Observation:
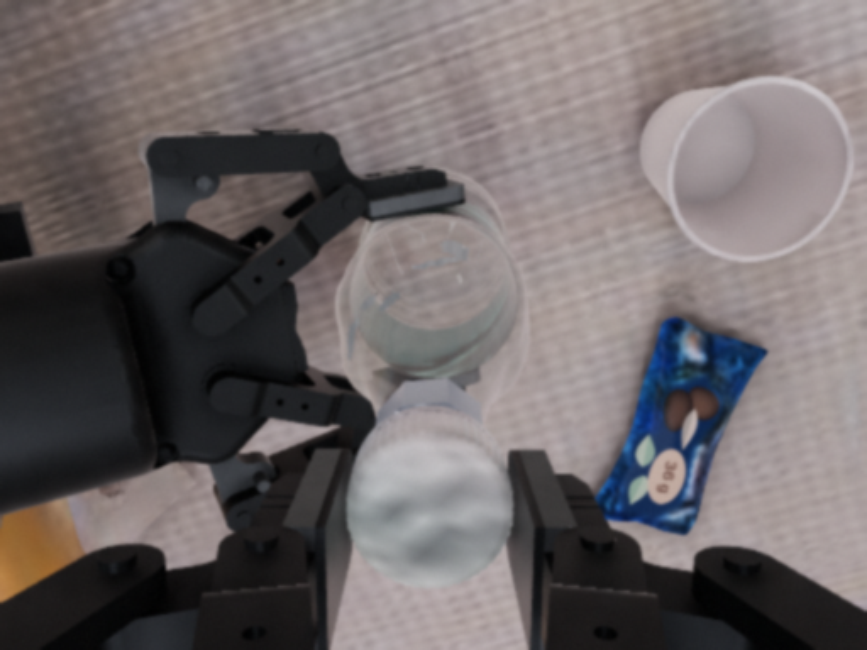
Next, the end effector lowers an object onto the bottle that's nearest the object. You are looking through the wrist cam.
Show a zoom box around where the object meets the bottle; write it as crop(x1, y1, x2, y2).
crop(270, 300, 570, 600)
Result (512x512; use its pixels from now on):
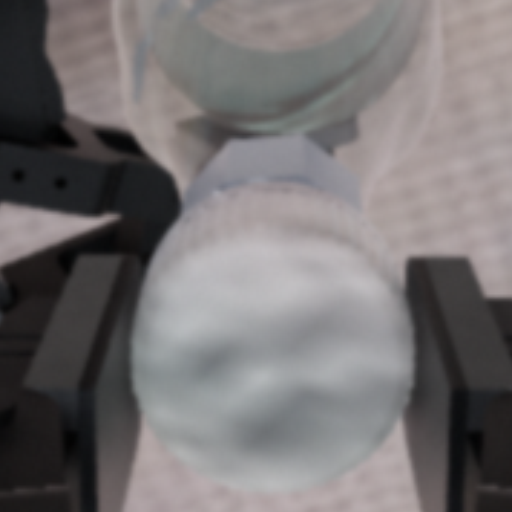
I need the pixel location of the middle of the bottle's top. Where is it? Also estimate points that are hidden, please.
(273, 262)
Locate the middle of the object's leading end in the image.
(273, 306)
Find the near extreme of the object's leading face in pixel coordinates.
(276, 180)
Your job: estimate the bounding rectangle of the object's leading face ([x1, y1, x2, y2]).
[143, 180, 402, 427]
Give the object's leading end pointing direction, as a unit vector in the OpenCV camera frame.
[0.00, -0.19, 0.98]
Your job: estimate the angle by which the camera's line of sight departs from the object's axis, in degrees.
22°
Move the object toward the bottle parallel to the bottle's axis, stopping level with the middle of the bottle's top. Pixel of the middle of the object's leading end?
(274, 246)
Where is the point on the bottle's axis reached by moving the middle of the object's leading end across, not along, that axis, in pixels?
(271, 322)
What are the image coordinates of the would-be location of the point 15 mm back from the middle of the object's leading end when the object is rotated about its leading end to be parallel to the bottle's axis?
(271, 376)
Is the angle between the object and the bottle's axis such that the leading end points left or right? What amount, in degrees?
0°
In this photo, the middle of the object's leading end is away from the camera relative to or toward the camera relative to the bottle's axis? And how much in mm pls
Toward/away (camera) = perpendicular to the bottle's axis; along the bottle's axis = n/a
Toward, 2 mm
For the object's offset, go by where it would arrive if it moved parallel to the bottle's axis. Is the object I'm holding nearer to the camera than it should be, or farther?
It's nearer than it should be.
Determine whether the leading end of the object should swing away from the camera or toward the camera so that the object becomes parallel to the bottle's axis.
Toward
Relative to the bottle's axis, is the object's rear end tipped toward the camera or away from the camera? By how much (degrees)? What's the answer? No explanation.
Toward, 8°
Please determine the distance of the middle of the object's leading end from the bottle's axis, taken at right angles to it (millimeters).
2 mm
